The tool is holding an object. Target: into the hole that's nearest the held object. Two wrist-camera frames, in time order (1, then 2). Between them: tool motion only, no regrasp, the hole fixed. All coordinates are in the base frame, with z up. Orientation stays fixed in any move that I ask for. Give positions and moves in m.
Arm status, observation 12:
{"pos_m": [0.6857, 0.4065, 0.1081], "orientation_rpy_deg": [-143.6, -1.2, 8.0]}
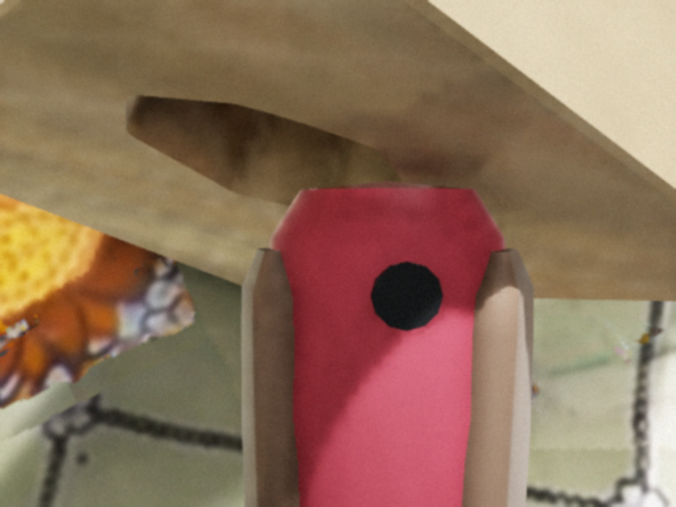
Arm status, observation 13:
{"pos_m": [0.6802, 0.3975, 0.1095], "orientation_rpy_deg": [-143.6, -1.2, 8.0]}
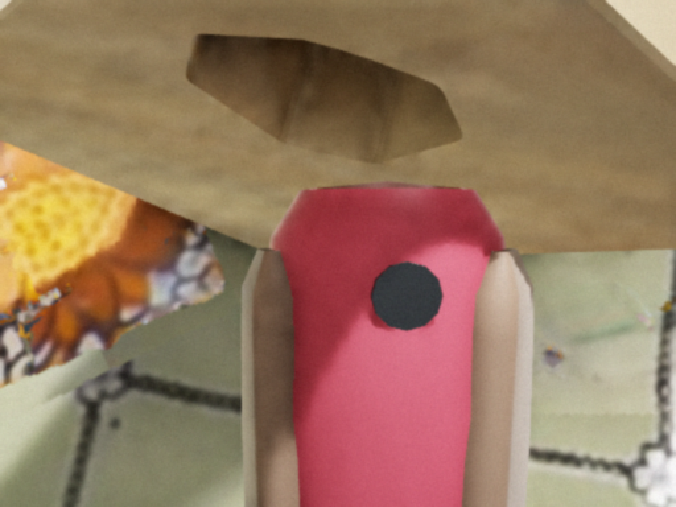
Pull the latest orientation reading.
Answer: [-143.6, -1.2, 8.0]
